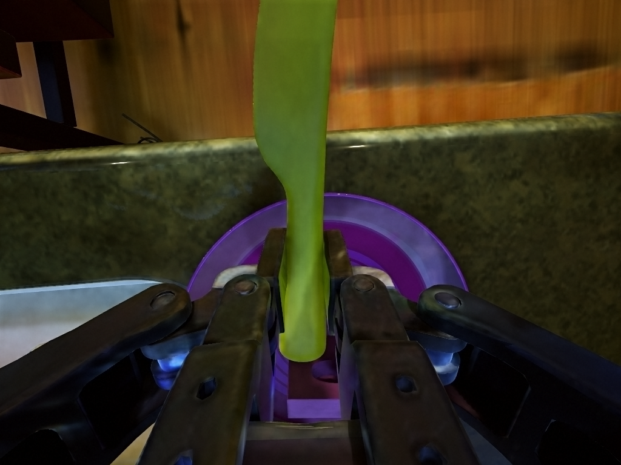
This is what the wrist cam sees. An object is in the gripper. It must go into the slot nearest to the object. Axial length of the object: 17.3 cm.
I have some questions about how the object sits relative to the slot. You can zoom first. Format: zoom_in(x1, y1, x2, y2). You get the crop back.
zoom_in(160, 190, 390, 420)
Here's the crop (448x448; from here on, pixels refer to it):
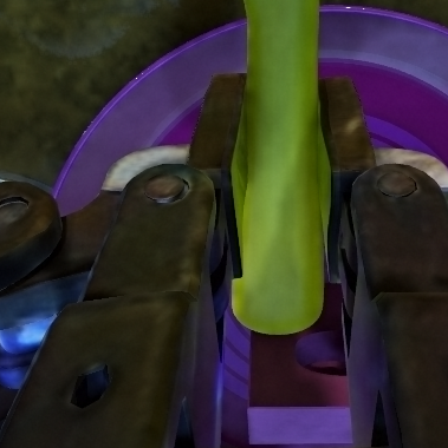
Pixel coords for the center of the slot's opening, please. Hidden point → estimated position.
(342, 352)
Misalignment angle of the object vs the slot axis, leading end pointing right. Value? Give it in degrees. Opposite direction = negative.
2
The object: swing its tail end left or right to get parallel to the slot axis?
right
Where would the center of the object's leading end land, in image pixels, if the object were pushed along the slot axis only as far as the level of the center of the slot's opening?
(277, 336)
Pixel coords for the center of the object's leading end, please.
(277, 329)
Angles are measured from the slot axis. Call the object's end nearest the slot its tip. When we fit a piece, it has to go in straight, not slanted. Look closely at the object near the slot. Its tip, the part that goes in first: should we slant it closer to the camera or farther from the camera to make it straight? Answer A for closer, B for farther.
B
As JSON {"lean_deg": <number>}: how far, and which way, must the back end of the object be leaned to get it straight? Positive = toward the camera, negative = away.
{"lean_deg": 10}
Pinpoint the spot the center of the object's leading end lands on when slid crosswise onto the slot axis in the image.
(344, 345)
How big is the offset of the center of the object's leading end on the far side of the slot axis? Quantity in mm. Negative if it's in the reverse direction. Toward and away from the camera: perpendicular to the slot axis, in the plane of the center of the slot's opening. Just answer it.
1.0
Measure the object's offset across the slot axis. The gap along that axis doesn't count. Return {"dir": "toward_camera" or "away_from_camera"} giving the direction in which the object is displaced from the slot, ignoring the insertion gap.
{"dir": "away_from_camera"}
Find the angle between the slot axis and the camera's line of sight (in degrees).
23 degrees
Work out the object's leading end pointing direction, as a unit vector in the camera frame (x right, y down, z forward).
[-0.03, 0.88, 0.48]
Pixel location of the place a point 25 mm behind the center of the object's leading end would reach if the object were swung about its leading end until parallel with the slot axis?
(279, 280)
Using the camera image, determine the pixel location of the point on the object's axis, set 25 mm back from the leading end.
(278, 263)
